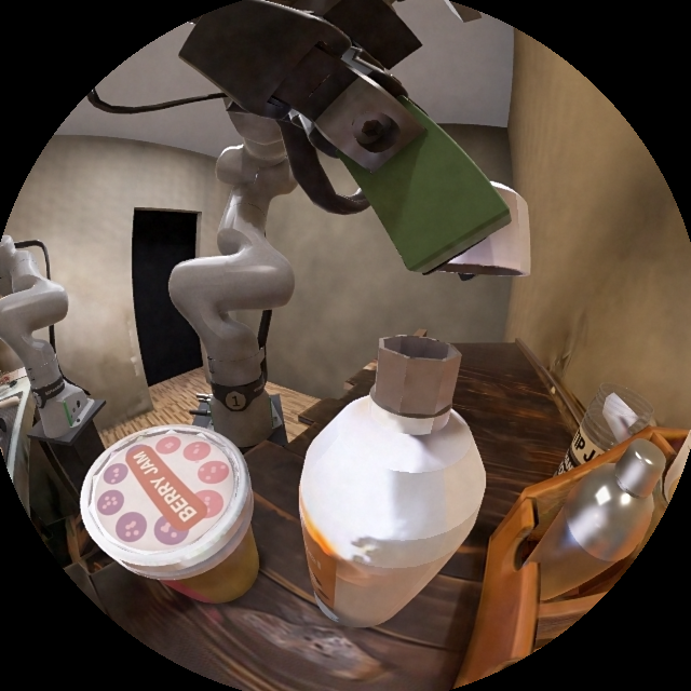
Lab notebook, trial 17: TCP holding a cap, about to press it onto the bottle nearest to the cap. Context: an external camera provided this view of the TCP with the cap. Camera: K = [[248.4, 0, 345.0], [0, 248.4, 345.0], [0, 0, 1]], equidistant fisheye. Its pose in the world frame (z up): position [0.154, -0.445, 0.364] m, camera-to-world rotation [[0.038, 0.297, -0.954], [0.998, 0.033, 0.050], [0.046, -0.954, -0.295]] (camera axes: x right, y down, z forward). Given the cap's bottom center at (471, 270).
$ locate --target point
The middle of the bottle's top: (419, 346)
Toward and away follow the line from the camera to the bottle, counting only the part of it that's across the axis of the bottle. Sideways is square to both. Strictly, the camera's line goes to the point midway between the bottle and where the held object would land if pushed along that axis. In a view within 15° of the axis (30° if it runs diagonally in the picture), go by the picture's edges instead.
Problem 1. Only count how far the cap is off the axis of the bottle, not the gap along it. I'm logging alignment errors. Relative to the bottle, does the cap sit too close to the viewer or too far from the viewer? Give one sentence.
It sits too close to the viewer.
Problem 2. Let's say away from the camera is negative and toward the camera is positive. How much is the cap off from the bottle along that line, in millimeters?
+5.8 mm
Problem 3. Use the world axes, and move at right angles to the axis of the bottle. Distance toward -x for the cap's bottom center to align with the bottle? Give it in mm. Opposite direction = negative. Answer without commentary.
+10.8
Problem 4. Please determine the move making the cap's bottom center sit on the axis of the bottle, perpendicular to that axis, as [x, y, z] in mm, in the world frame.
[-10.8, -9.1, 0.0]
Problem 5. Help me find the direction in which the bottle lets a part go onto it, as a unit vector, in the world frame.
[0.00, 0.00, -1.00]
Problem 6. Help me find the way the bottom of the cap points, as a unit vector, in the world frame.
[0.07, 0.04, -1.00]
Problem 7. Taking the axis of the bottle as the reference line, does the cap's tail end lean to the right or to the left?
Left
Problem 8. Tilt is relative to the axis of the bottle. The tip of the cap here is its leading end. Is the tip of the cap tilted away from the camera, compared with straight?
No
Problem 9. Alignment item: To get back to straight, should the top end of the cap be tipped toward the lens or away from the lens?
The top end should be tipped 2.4° toward the lens.
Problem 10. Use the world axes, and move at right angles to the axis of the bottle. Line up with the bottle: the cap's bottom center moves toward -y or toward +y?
-y
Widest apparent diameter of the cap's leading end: 118 px
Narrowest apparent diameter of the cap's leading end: 11 px
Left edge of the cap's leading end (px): (412, 267)
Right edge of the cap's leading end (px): (527, 276)
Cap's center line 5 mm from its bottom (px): (471, 252)
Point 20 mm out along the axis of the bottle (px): (426, 282)
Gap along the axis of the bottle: 25.2 mm
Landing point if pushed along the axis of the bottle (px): (459, 358)
